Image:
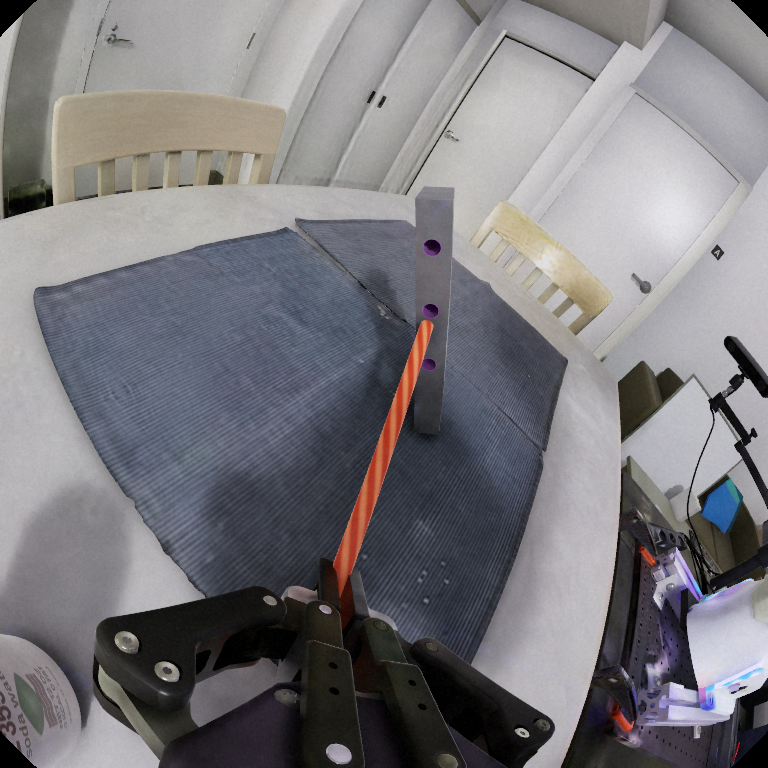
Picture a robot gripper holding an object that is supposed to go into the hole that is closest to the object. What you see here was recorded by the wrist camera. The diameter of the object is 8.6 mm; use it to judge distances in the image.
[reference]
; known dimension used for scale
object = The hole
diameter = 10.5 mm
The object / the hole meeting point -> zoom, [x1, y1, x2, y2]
[360, 270, 460, 370]
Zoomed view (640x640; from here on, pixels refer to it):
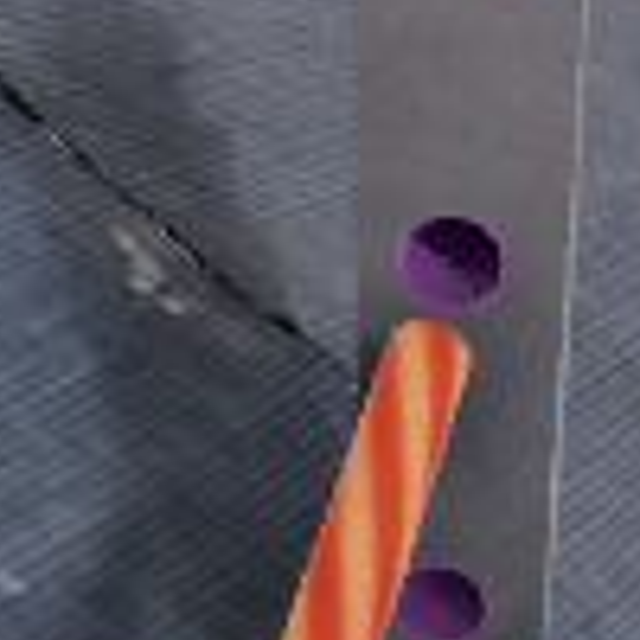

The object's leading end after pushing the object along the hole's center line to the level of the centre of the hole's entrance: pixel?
(436, 316)

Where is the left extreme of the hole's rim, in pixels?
(401, 252)

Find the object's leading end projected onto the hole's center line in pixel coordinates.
(445, 295)

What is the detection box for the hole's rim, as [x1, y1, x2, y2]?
[400, 216, 502, 307]

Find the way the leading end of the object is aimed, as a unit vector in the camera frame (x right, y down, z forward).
[0.29, -0.74, 0.60]

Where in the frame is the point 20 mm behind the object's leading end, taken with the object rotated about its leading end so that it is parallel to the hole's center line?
(409, 454)

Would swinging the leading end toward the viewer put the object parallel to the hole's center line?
No

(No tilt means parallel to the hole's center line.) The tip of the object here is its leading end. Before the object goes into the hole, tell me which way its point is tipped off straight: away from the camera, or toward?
Toward

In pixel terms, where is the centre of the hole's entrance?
(451, 262)

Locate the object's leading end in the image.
(429, 351)

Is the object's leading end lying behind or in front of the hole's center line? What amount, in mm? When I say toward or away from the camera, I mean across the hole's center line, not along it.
6.7 mm behind
